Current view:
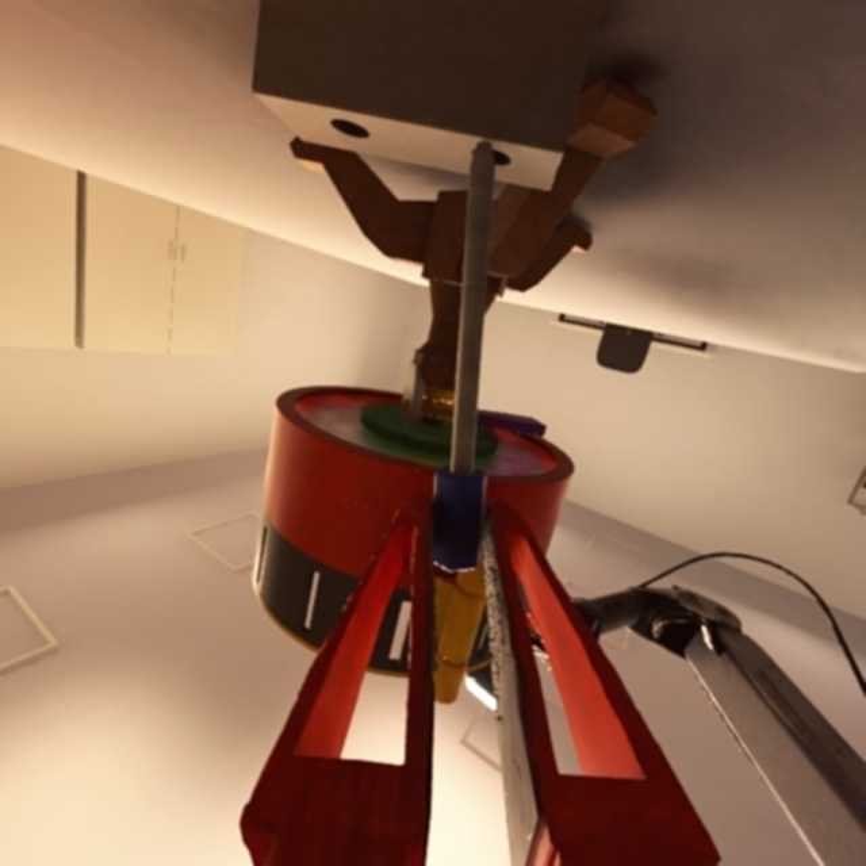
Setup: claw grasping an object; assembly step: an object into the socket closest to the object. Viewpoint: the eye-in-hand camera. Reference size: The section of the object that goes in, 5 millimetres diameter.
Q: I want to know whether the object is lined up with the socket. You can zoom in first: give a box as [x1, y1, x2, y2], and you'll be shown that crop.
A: [400, 90, 640, 330]
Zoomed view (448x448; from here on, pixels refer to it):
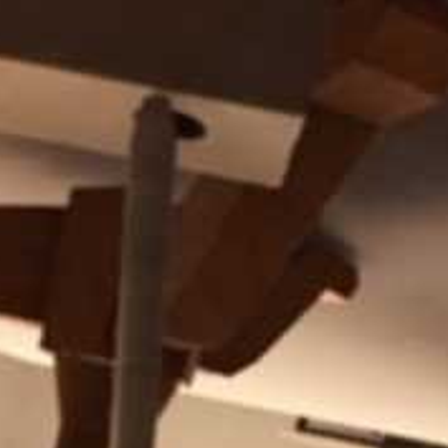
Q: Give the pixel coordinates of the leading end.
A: [156, 100]
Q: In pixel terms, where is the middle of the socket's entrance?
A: [169, 124]
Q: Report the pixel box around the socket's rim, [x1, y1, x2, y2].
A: [132, 107, 207, 140]
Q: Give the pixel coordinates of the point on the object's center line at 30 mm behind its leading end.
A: [135, 402]
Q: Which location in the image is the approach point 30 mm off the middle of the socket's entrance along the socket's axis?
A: [107, 393]
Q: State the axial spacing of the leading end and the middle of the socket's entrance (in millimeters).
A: 1 mm
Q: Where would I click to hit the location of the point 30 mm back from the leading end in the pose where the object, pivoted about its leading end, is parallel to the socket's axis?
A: [89, 396]
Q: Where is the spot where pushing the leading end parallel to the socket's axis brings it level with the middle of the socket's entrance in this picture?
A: [159, 87]
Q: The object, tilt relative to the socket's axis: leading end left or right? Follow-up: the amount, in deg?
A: left, 10 deg
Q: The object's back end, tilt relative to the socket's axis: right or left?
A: right
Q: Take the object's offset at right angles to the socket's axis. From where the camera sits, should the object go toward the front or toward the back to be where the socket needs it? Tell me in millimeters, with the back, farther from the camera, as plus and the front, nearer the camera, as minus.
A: +9 mm
